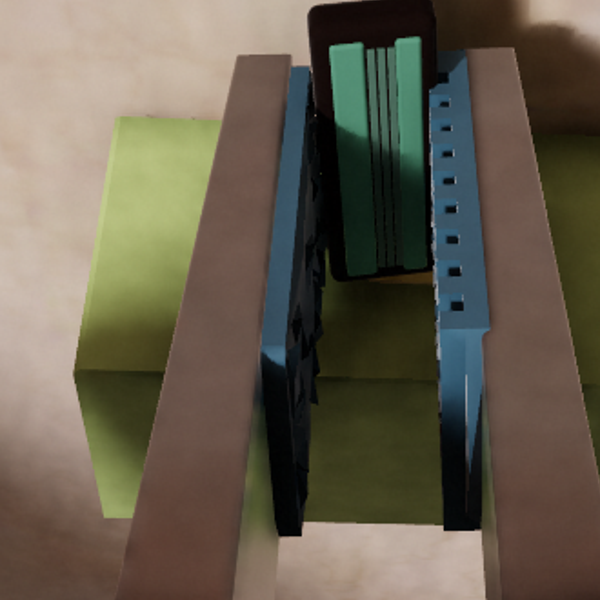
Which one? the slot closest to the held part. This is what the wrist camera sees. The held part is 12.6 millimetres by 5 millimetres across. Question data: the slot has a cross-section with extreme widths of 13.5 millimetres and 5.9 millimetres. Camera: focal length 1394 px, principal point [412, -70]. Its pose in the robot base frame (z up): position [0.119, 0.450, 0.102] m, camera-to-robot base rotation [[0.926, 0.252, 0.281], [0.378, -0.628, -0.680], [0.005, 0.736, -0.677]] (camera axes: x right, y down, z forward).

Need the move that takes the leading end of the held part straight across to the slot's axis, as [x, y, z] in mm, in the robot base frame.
[3.6, 1.1, -2.9]
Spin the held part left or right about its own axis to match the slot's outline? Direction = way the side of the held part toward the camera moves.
left
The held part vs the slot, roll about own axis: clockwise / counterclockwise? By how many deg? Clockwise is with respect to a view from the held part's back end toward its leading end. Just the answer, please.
6° counterclockwise
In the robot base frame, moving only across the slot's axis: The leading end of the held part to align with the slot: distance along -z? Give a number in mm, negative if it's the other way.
3
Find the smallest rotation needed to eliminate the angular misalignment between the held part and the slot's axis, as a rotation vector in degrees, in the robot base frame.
[8, 2, -6]
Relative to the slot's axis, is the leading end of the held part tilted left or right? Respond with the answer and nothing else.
right
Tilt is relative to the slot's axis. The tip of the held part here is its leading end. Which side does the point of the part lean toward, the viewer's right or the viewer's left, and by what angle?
The viewer's right, 7°
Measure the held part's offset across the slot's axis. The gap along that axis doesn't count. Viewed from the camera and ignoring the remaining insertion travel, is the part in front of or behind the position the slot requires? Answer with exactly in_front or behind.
in_front
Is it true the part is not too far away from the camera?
Yes
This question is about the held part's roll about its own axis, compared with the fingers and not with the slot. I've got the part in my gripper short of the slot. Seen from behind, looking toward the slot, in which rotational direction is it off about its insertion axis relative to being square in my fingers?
Counter-clockwise
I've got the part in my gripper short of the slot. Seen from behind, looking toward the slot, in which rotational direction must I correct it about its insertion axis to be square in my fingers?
Clockwise
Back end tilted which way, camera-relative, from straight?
Away from the camera.
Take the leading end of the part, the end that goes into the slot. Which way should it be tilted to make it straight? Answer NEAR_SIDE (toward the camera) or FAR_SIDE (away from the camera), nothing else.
FAR_SIDE
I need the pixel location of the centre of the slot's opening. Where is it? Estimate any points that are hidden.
[414, 258]
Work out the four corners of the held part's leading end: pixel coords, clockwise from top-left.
[328, 255], [436, 242], [441, 275], [331, 287]
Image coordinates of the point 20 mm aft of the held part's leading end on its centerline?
[378, 148]
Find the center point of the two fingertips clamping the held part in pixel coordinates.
[378, 144]
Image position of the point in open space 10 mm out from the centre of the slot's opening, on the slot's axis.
[422, 214]
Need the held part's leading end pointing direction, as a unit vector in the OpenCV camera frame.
[0.02, 0.77, 0.64]
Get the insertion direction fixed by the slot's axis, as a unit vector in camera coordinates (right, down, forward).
[-0.08, 0.67, 0.73]
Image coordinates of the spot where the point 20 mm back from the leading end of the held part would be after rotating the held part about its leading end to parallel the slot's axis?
[397, 169]
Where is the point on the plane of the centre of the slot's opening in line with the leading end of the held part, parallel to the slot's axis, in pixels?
[382, 279]
